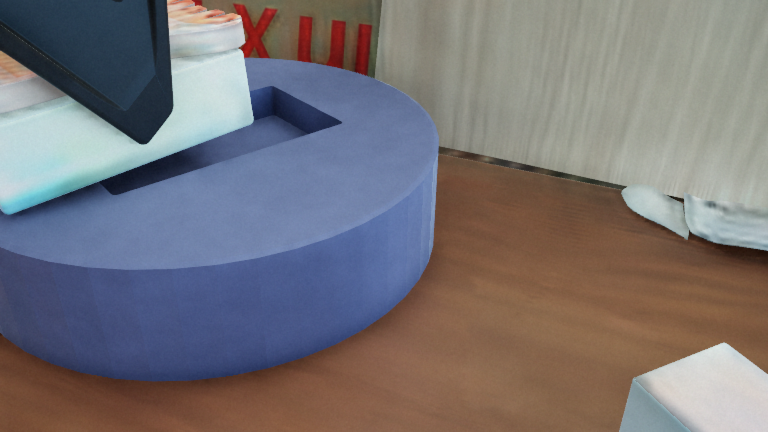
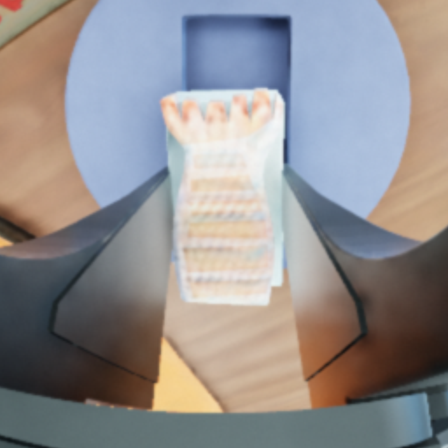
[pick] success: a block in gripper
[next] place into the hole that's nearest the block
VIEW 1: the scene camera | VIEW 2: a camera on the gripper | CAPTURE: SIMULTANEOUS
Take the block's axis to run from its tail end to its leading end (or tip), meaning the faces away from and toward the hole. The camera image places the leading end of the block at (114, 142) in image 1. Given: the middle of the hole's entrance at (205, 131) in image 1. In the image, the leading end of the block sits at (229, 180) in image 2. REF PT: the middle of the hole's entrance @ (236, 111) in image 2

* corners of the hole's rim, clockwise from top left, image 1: (57, 141), (272, 85), (344, 122), (113, 196)
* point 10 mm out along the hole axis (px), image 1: (201, 99)
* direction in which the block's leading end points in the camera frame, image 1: [0.04, 0.83, 0.56]
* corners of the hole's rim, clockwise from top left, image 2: (182, 15), (291, 15), (288, 201), (186, 202)
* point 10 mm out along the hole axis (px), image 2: (235, 114)
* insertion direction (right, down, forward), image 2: [-0.08, -0.18, 0.98]
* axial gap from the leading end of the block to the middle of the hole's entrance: 3.0 mm
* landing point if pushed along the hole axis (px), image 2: (229, 177)
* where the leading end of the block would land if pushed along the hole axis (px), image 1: (116, 152)
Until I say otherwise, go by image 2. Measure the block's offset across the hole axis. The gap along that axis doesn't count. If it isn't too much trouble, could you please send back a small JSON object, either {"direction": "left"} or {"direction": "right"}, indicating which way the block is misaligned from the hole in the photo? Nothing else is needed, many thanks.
{"direction": "left"}
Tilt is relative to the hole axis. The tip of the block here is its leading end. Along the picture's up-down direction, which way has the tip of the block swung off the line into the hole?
Upward
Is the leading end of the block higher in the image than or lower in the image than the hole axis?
lower
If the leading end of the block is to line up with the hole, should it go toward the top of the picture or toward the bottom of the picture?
up
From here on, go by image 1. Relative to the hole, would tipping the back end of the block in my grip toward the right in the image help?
Yes
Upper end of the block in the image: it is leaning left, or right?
left
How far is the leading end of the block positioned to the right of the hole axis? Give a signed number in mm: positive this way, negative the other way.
-24.7
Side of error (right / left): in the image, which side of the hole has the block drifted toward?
Left
